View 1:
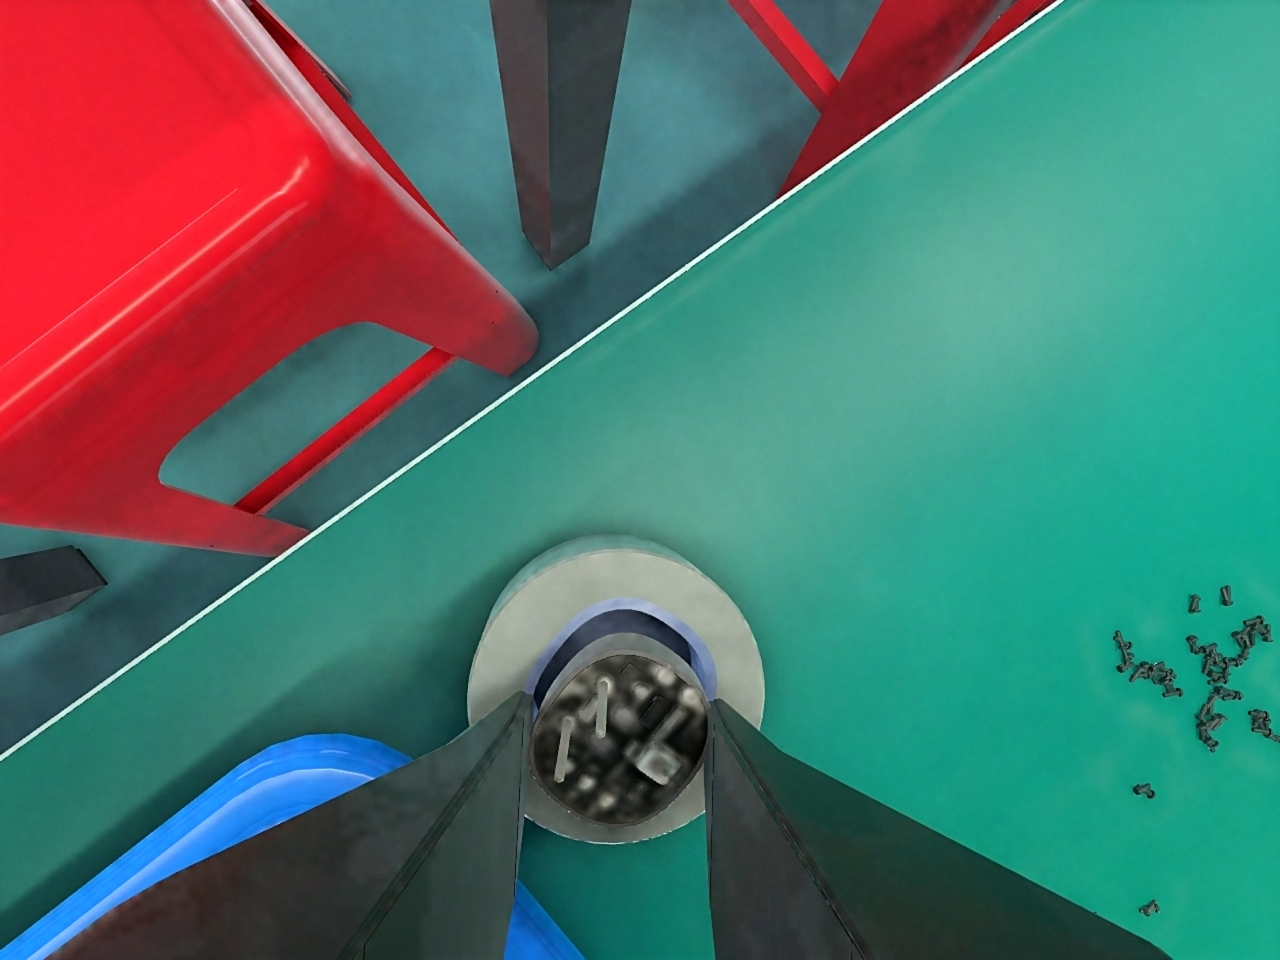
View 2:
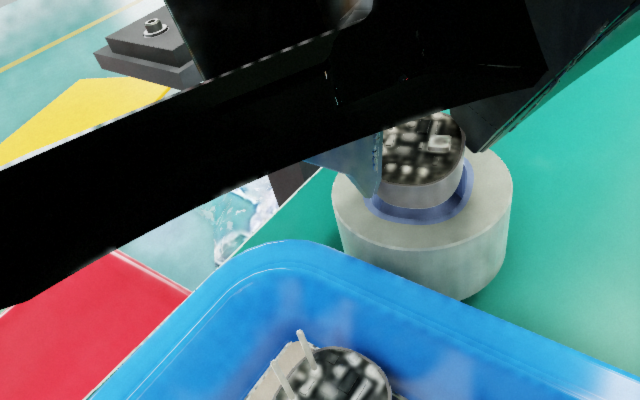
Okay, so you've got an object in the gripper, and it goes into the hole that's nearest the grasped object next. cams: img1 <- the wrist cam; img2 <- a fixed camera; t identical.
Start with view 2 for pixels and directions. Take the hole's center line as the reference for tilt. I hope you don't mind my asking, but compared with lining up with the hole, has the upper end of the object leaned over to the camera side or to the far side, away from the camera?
Camera side
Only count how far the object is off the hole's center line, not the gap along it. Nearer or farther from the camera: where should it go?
farther
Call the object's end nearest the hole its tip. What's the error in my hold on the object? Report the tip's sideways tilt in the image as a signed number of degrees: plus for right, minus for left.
2.2°
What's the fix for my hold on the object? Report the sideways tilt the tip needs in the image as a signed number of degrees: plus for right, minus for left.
-2.2°
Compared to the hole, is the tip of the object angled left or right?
Right.
